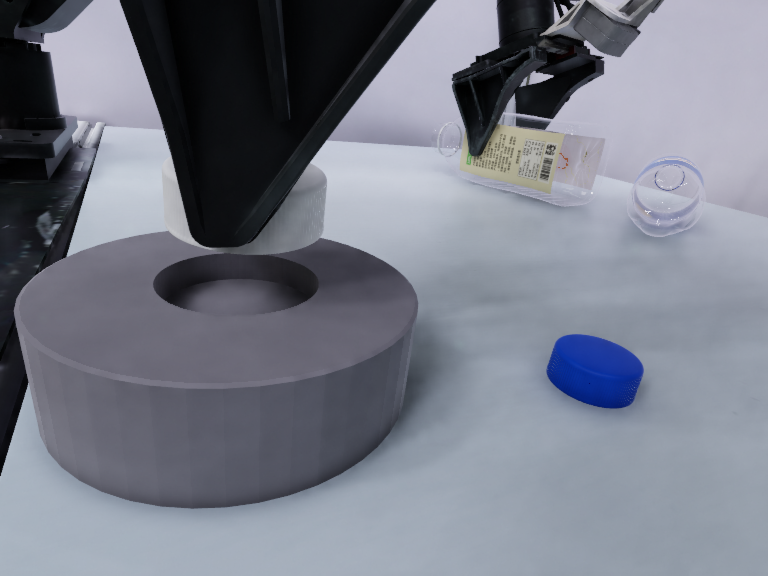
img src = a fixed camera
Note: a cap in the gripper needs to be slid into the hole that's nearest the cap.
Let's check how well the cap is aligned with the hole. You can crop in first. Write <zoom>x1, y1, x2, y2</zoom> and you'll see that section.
<zoom>100, 60, 410, 370</zoom>
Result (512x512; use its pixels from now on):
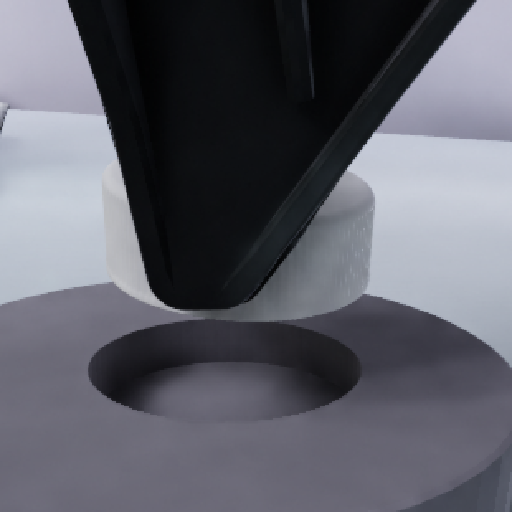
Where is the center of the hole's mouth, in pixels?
(231, 362)
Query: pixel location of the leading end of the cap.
(244, 268)
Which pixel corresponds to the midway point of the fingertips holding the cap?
(285, 239)
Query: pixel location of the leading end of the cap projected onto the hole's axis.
(231, 266)
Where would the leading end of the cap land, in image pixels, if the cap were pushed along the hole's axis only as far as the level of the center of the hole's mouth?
(243, 364)
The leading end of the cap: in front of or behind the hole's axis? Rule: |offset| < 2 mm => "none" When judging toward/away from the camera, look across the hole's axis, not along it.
none
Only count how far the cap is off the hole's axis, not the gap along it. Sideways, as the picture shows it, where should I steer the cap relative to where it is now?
Further left
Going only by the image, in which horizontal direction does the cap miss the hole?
Rightward
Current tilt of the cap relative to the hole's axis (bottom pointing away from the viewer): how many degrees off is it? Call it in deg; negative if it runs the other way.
6
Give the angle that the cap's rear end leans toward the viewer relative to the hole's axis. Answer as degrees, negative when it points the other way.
6
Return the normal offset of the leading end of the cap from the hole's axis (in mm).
2.2 mm
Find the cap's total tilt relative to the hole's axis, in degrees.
6°
